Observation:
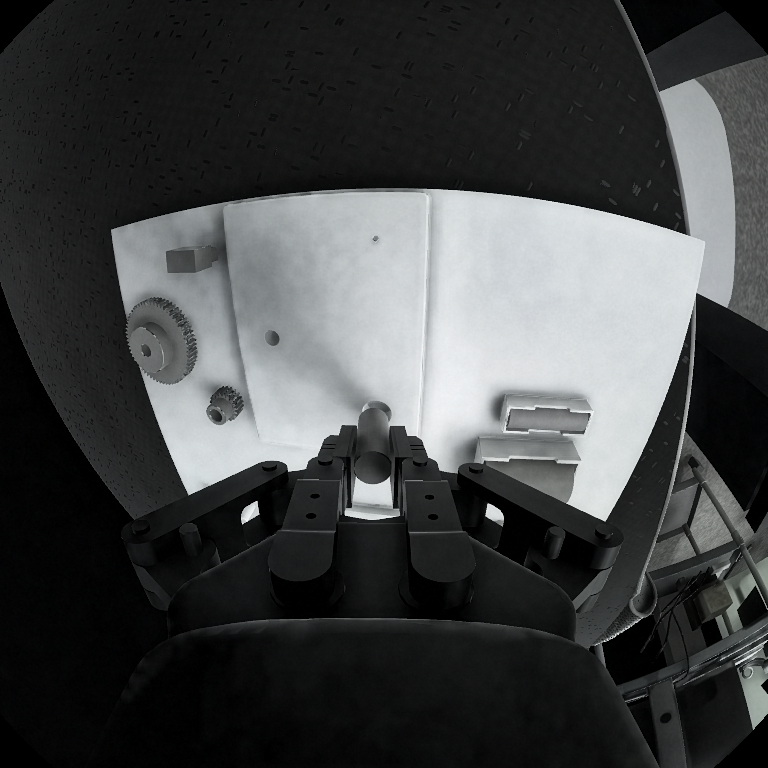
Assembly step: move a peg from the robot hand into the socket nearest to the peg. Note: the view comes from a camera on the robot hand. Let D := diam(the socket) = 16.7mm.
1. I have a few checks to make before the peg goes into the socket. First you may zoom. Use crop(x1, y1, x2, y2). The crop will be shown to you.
crop(250, 370, 430, 550)
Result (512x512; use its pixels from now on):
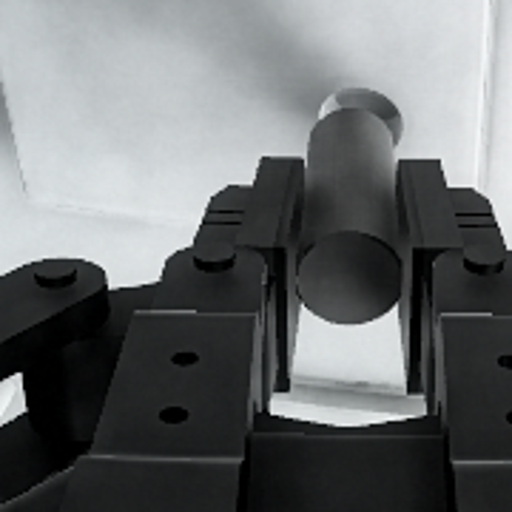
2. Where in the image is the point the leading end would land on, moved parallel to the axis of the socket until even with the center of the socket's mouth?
(360, 112)
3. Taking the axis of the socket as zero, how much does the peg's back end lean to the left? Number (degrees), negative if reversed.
-6
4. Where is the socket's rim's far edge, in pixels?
(351, 156)
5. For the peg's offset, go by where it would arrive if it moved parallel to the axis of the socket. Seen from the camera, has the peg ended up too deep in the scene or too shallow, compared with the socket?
Too shallow
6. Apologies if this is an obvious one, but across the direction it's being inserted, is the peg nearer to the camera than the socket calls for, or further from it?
nearer
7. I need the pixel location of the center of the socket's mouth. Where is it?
(360, 124)
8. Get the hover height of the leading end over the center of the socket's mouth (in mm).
12 mm
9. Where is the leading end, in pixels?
(350, 146)
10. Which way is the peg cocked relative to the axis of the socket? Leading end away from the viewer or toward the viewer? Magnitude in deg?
away, 13°
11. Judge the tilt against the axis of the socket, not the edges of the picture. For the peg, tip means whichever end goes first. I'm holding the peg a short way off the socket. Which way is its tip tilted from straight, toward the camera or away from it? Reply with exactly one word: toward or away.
away
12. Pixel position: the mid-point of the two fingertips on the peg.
(349, 231)
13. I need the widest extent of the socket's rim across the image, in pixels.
84 px
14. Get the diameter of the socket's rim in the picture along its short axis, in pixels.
68 px
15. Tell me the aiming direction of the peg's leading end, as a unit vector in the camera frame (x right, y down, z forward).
[-0.02, -0.30, 0.95]
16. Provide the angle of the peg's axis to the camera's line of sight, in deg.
23°
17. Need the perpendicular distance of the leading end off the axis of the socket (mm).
3 mm
